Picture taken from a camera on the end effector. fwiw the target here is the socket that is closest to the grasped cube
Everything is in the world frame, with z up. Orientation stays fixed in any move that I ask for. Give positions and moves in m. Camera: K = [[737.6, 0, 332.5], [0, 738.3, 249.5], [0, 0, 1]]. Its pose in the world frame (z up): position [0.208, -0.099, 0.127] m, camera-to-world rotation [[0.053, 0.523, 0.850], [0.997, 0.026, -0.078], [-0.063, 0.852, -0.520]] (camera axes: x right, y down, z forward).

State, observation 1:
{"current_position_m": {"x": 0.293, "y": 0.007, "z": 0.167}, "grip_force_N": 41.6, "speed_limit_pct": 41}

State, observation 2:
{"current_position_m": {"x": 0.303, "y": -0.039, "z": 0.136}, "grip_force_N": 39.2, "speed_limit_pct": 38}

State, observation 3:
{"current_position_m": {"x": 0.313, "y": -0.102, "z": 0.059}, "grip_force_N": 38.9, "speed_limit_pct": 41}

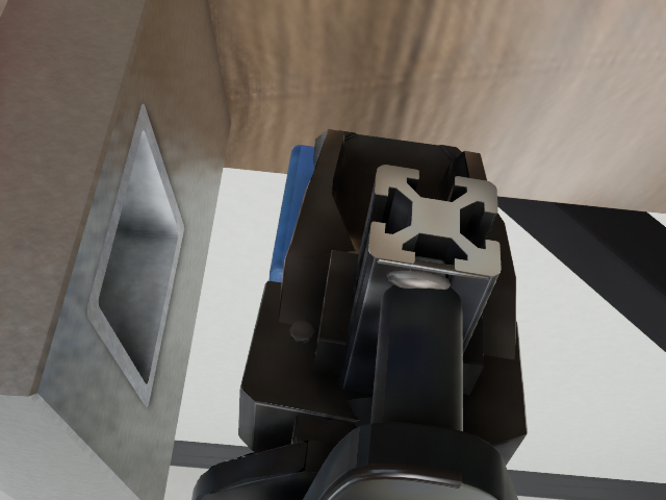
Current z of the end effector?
0.059
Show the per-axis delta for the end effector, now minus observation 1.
{"x": 0.020, "y": -0.109, "z": -0.108}
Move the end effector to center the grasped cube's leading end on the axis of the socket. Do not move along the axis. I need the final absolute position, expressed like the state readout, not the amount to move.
{"x": 0.313, "y": -0.102, "z": 0.059}
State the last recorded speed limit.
41%
